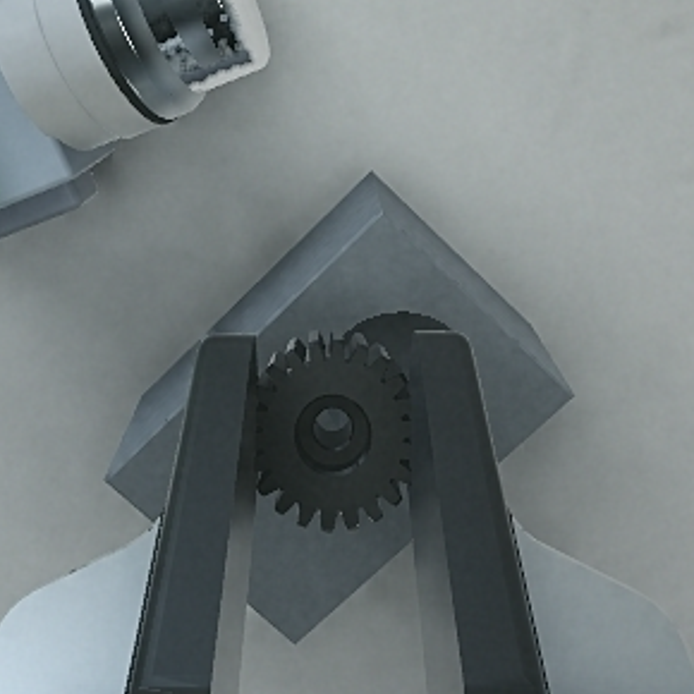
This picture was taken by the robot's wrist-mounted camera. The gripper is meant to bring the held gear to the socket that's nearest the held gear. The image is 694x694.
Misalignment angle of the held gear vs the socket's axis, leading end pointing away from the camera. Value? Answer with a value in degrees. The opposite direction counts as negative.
18.6
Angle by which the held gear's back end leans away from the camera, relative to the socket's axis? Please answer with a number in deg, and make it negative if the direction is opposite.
-18.6
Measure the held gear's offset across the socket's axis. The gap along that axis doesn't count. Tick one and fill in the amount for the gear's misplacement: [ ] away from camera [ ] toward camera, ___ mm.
Toward camera, 4 mm
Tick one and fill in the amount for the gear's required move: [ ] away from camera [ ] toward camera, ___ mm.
Away from camera, 4 mm
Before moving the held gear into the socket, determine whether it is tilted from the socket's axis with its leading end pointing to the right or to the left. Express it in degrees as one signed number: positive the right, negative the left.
-1.8
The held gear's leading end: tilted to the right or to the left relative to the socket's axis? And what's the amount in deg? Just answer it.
left, 1.8 degrees
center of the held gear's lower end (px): (332, 412)
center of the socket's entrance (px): (399, 385)
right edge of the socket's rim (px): (477, 378)
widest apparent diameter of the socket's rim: 156 px
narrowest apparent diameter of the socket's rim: 143 px
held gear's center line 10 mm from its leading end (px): (332, 431)
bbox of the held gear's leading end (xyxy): [251, 328, 413, 498]
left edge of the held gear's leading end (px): (251, 420)
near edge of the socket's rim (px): (392, 312)
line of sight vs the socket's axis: 29.6 degrees
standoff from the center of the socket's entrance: 12 mm
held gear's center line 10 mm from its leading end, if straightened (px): (333, 458)
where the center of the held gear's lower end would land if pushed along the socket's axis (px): (331, 368)
